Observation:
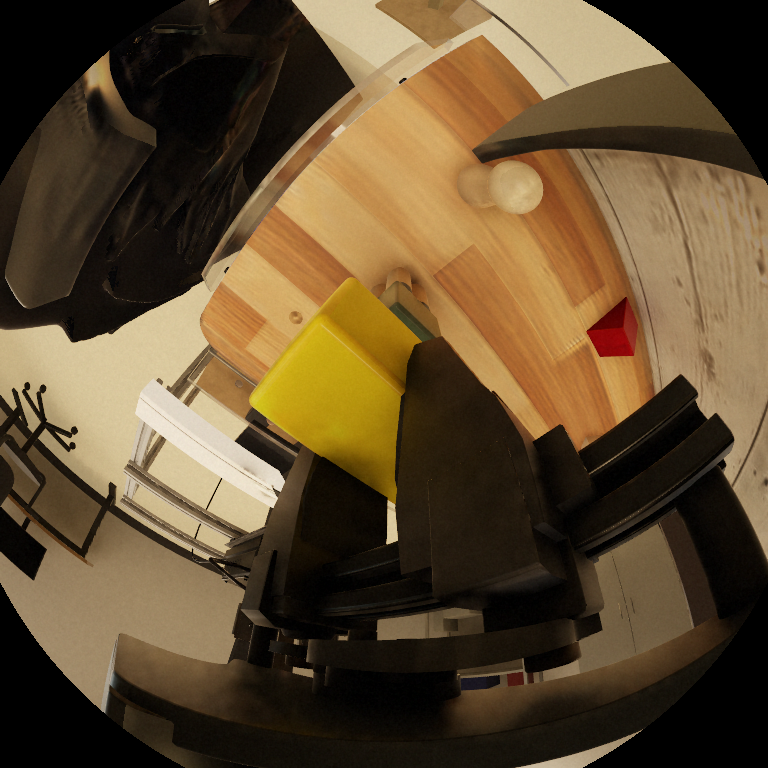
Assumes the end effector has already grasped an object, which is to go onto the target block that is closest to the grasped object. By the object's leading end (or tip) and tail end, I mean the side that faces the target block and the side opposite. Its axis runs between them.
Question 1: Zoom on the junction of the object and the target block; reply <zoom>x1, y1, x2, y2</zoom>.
<zoom>160, 200, 510, 550</zoom>
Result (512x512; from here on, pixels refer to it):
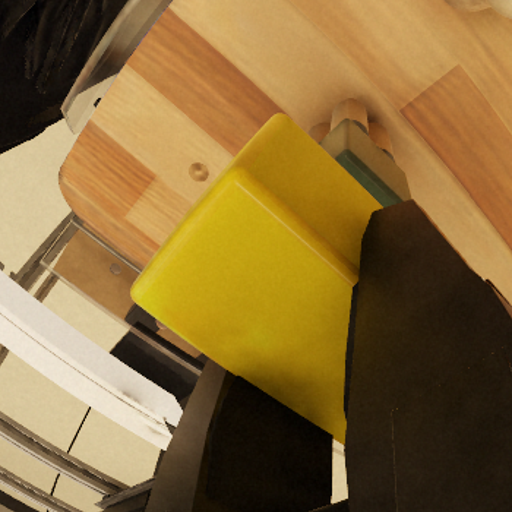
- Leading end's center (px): [345, 263]
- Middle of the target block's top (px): [345, 217]
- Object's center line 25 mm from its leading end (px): [335, 352]
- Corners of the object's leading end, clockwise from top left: [281, 106], [487, 312], [389, 372], [188, 210]
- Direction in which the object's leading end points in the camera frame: [0.10, -0.56, 0.82]
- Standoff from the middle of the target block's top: 32 mm
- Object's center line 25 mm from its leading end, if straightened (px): [344, 359]
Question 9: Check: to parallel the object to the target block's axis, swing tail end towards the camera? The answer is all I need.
No
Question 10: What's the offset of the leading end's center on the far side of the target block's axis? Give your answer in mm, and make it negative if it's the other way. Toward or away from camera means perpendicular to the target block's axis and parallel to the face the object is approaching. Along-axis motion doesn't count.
-9
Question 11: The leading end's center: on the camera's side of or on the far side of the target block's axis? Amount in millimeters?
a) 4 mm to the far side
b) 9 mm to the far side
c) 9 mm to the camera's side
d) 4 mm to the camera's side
c
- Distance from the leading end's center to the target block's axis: 9 mm
